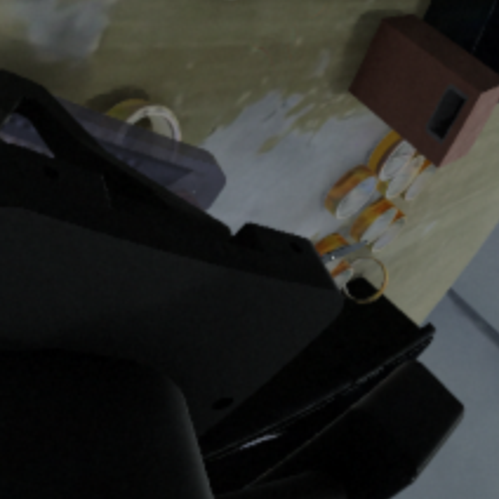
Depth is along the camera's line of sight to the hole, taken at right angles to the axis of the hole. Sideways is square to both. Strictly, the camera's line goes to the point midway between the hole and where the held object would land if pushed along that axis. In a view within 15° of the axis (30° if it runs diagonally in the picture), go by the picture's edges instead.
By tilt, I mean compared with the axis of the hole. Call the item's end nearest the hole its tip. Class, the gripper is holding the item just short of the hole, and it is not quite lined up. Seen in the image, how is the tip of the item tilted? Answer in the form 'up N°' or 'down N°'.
down 25°
